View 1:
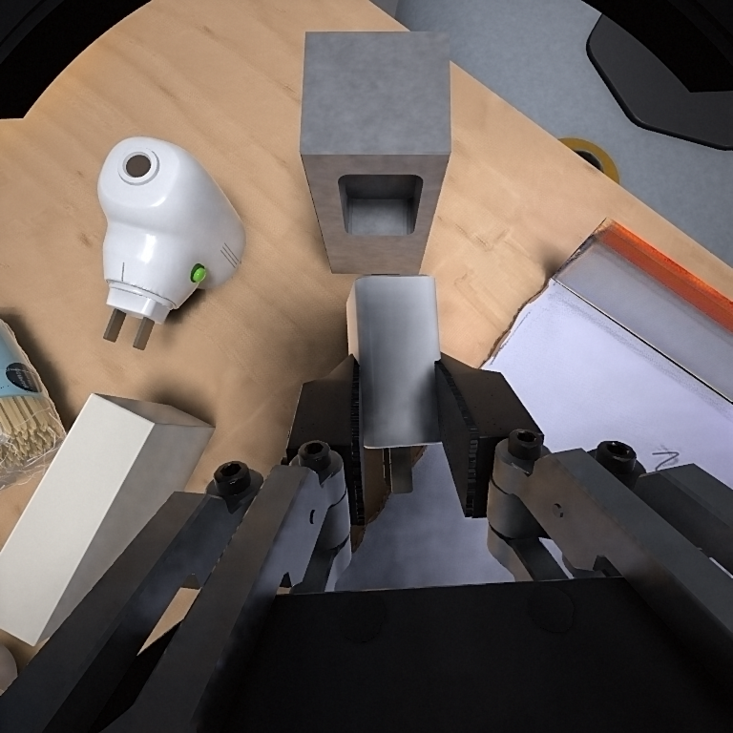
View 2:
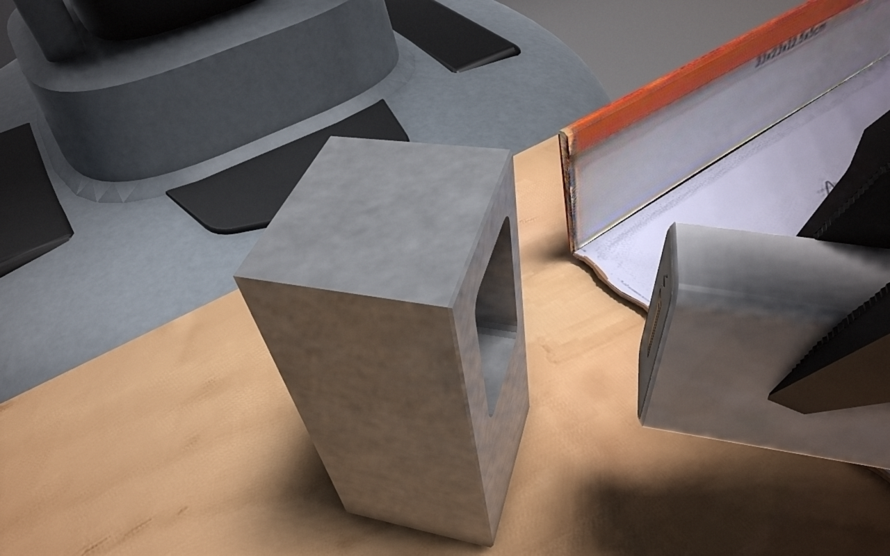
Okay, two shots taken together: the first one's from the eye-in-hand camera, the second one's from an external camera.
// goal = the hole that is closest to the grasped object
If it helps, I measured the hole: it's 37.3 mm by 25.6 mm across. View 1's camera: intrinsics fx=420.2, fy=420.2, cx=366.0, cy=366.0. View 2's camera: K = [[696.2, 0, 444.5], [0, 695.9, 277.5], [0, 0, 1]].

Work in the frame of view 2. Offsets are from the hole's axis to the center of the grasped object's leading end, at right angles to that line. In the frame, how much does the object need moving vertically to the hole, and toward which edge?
3.3 mm, toward the bottom edge

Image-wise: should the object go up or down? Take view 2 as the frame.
Down

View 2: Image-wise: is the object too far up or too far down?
Too far up

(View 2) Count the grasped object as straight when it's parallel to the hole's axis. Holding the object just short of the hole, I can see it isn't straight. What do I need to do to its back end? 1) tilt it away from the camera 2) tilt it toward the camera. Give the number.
2

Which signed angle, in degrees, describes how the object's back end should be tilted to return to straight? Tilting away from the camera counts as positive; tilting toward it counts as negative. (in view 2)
-7°

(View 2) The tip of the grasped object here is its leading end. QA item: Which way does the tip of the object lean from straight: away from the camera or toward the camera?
The tip leans 7° toward the camera.
